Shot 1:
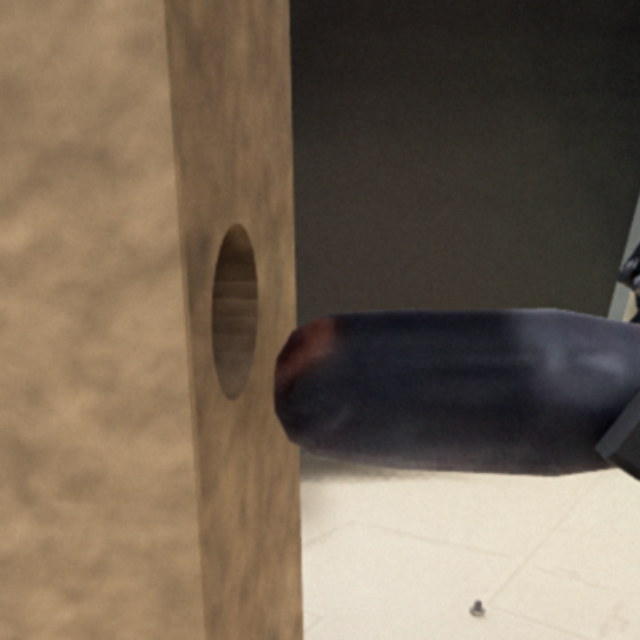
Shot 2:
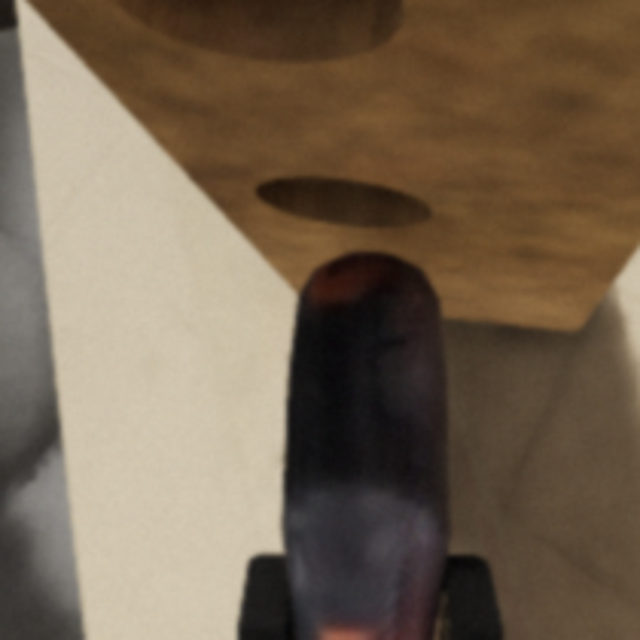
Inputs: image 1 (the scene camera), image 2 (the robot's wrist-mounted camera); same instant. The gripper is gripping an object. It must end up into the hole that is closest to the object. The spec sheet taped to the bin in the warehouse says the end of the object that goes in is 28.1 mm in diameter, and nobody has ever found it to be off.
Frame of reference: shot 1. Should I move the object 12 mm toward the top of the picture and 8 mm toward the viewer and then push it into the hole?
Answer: Not yet. Swing the object's rear end 7° toward the viewer, pivoting on its leading end. Then make that move, and guide it straight in.
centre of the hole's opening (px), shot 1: x=237, y=312
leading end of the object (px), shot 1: x=274, y=385
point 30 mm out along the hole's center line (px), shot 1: x=417, y=317
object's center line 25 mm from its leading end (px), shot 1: x=418, y=389
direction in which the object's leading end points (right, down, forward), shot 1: [-0.99, -0.02, 0.10]
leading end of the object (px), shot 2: x=367, y=254
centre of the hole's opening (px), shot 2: x=343, y=204
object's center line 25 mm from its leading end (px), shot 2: x=368, y=395
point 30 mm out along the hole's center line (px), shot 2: x=320, y=382
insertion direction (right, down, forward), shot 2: [0.13, -0.96, 0.26]
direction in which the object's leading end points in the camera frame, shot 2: [0.01, -0.97, 0.26]
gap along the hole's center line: 5 mm
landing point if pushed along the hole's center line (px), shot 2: x=370, y=227
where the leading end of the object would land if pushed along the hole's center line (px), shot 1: x=245, y=384

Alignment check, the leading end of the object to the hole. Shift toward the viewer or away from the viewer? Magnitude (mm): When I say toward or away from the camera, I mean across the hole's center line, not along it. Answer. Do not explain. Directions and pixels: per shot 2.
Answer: 14 mm toward

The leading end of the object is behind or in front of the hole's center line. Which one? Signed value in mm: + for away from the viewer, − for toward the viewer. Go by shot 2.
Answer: 14

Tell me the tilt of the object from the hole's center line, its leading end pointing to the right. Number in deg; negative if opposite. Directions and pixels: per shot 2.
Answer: -7

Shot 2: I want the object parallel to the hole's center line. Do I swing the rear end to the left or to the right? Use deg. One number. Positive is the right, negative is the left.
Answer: -7
